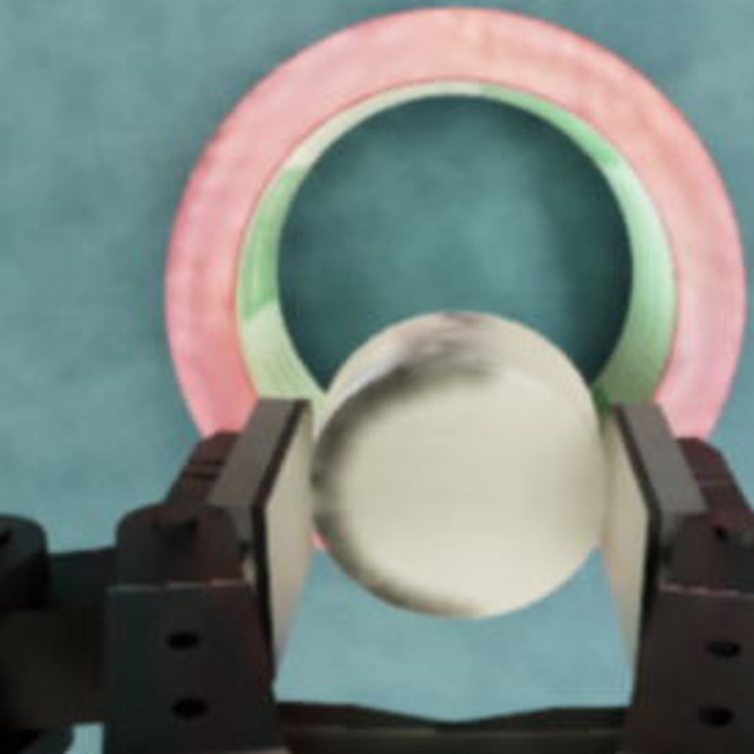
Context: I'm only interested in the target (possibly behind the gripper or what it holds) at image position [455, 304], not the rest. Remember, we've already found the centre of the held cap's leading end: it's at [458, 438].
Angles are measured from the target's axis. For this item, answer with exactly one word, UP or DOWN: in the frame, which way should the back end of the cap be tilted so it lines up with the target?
UP
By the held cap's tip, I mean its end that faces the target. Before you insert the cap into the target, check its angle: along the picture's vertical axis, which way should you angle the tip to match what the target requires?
Down
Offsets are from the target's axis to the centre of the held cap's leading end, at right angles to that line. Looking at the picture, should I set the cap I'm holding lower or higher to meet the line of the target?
higher
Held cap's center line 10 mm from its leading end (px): [458, 470]
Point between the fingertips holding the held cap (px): [457, 484]
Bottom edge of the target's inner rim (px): [456, 520]
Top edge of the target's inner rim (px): [455, 77]
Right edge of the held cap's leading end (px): [596, 437]
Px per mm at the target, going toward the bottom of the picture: 5.9
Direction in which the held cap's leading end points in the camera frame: [-0.01, -0.25, 0.97]
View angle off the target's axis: 8°
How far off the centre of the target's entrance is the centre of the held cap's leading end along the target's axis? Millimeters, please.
Can't tell exactly when looking along the axis: roughly 25 to 46 mm. A look from the side would settle it.
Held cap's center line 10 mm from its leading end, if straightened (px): [459, 455]
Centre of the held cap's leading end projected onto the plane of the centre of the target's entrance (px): [457, 398]
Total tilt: 13°
